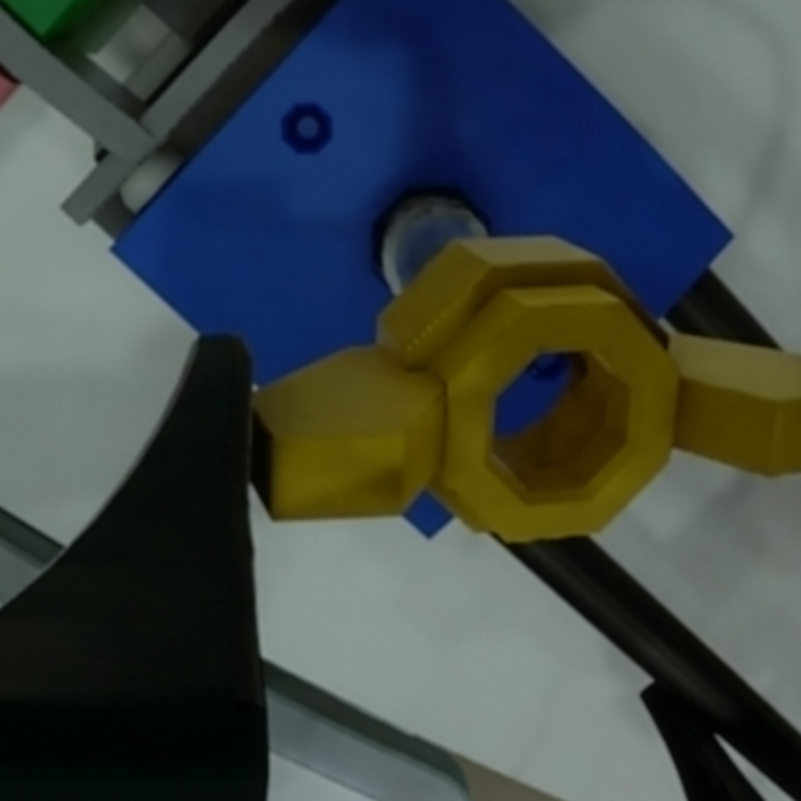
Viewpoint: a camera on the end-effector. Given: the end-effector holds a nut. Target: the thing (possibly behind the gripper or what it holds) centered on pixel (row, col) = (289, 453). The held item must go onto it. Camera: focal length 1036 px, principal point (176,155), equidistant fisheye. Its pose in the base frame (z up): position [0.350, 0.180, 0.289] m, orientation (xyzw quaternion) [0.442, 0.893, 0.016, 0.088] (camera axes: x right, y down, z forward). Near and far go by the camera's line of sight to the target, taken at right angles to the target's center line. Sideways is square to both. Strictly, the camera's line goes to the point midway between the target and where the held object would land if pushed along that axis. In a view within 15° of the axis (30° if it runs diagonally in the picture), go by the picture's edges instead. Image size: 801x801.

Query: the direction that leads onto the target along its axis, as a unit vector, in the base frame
[0.00, 0.00, -1.00]
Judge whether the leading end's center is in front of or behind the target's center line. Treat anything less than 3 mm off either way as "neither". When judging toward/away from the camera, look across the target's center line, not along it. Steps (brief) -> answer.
Leading end at (497,360), target at (453,289)
Gap along the axis ≈ 25.6 mm
Pushed straight on, it lands at (472,313)
Its miss has a component of 30.0 px away from the viewer
Scale that way ≈ 6.01 px/mm
Offset = 30.0 / 6.01 = 5.0 mm
=> behind
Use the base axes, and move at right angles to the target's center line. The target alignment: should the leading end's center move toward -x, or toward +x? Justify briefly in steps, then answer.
Move to the right ≈ -1.0 mm, along [-0.92, 0.40, 0.00]
Move away from the viewer ≈ -5.0 mm, along [0.40, 0.92, 0.00]
x: -1.0 × -0.92 + -5.0 × 0.4 = -1.1 mm
=> -x
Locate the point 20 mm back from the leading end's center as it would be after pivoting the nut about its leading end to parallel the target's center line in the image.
(523,411)
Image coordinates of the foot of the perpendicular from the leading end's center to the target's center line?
(475,333)
